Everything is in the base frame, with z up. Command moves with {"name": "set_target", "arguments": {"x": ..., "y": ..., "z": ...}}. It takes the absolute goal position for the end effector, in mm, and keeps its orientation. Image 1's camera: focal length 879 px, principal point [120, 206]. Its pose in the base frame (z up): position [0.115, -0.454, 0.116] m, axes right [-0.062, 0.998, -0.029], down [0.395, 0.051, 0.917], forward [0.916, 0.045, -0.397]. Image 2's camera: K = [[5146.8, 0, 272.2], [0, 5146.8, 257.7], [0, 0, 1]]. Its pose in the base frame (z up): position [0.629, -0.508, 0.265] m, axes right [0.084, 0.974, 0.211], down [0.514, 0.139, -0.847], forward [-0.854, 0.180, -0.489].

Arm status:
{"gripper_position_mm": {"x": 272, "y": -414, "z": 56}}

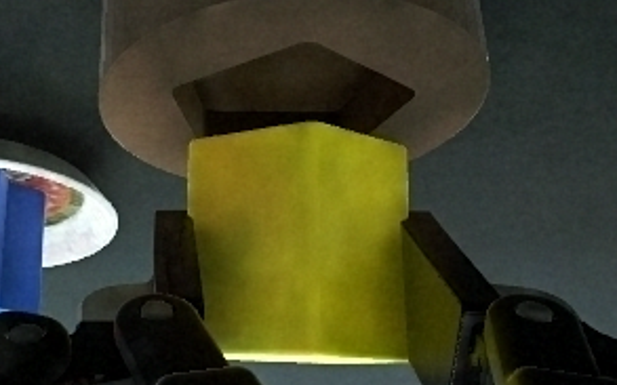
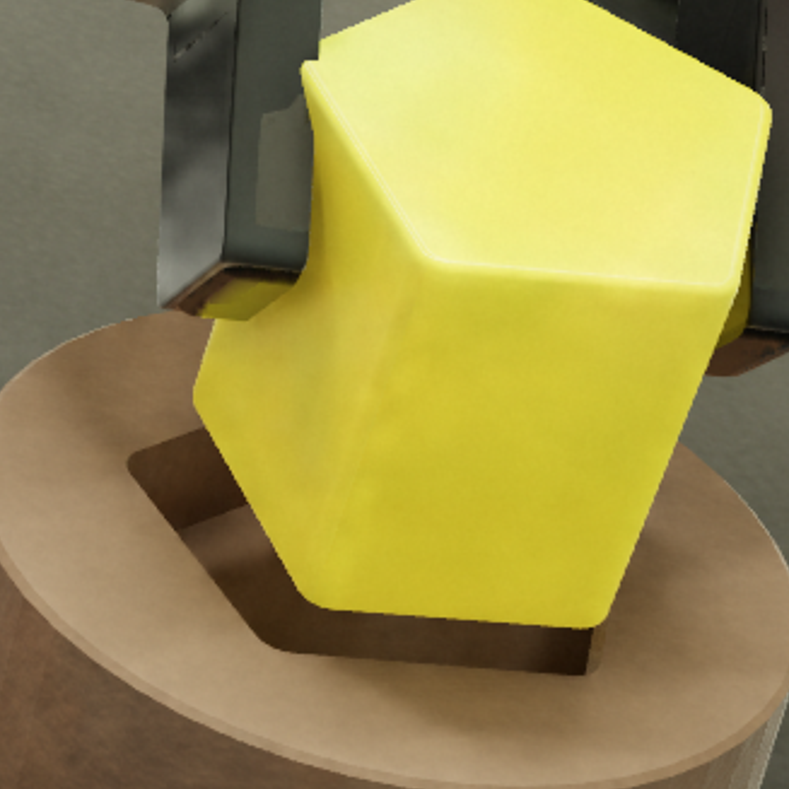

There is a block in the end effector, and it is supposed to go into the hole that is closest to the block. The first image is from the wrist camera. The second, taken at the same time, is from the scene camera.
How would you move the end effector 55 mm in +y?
{"name": "set_target", "arguments": {"x": 272, "y": -359, "z": 56}}
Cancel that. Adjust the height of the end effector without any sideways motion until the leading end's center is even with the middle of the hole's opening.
{"name": "set_target", "arguments": {"x": 272, "y": -414, "z": 48}}
